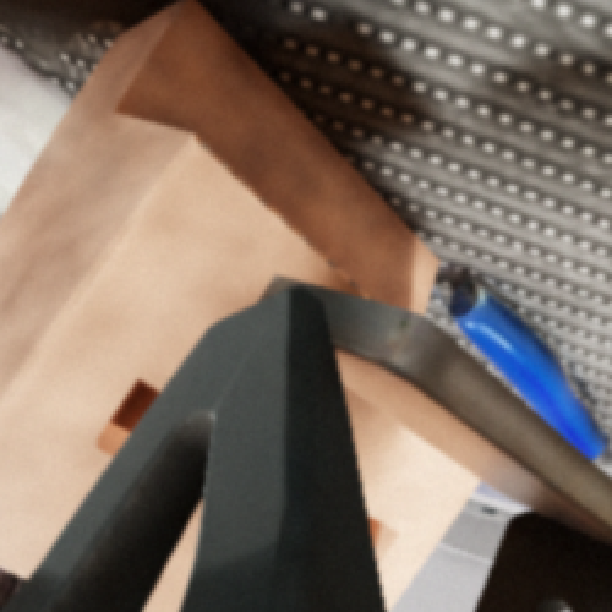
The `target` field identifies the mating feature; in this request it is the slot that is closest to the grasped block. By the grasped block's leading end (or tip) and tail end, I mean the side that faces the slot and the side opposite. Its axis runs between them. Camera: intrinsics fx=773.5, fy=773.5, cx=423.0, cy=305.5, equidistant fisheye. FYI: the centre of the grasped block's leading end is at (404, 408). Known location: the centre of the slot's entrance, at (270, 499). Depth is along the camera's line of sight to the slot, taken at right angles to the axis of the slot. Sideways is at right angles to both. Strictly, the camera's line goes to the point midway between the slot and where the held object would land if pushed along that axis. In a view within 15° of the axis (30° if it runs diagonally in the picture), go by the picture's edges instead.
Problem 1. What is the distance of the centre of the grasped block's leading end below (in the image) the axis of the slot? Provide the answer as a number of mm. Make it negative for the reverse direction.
-21.9

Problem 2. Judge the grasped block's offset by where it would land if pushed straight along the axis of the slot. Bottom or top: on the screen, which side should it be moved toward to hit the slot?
bottom

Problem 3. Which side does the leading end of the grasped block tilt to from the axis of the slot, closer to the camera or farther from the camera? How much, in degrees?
7 degrees farther
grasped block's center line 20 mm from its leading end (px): (513, 452)
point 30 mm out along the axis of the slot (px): (390, 609)
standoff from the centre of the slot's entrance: 17.8 mm
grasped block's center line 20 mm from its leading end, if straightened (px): (513, 474)
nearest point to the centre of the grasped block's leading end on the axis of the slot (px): (335, 560)
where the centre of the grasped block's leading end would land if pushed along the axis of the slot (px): (329, 361)
